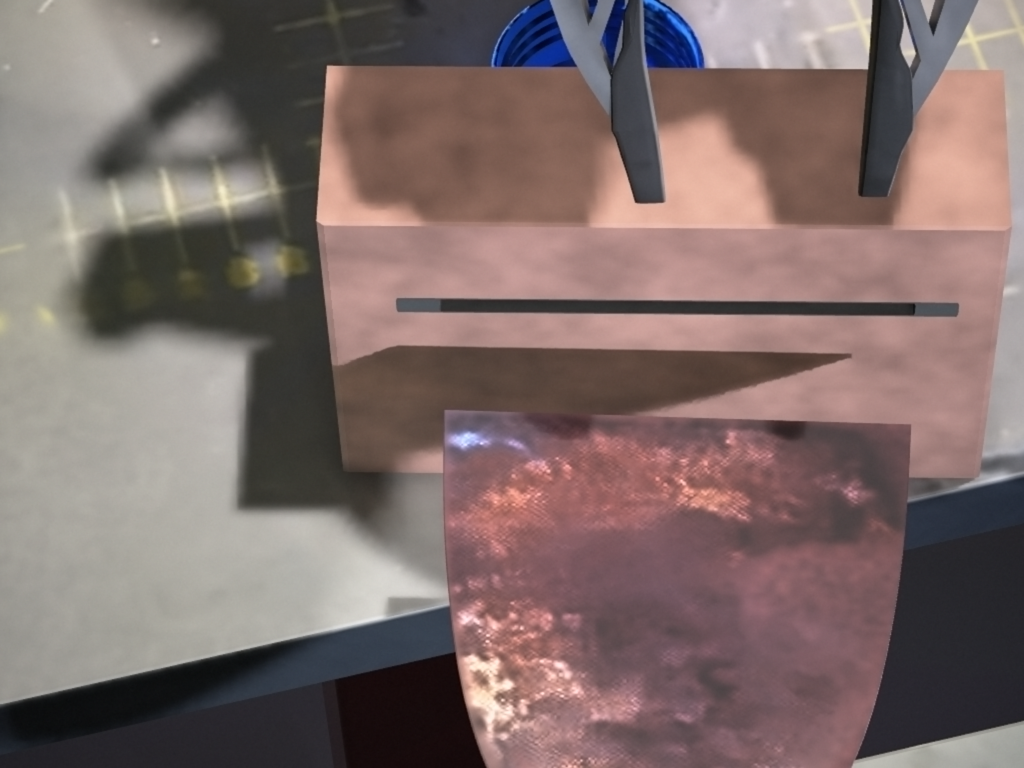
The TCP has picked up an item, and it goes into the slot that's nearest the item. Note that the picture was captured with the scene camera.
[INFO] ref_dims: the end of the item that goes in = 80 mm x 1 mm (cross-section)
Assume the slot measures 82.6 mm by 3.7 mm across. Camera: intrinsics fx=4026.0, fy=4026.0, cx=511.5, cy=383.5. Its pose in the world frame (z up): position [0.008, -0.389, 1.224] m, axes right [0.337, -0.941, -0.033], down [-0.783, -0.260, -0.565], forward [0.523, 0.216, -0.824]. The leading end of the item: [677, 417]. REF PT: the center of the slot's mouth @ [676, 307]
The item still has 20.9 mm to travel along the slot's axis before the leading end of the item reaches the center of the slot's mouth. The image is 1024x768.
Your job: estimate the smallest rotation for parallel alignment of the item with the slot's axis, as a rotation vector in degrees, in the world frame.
[4, -11, 1]
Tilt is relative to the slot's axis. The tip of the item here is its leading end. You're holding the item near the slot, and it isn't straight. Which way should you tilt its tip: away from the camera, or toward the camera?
toward
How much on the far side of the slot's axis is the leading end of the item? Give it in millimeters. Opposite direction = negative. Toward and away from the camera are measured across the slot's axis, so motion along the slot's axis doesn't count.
+3.2
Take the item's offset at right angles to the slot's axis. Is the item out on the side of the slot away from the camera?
Yes
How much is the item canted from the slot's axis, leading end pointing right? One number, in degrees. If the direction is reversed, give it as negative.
+0.9
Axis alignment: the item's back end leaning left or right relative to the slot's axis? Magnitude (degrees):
left, 0.9 degrees
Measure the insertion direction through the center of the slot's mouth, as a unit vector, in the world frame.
[0.95, 0.31, 0.00]
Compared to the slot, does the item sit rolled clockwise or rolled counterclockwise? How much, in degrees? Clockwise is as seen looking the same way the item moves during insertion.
clockwise, 0.5 degrees
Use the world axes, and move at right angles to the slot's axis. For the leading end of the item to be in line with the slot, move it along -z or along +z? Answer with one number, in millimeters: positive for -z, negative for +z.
-3.2
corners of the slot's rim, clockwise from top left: [438, 299], [915, 303], [914, 315], [439, 311]
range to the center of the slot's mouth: 70.0 cm
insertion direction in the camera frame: [0.03, -0.83, 0.56]
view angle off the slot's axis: 54.5 degrees
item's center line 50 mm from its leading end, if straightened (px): [675, 670]
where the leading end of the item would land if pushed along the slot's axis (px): [677, 318]
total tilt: 11.6 degrees
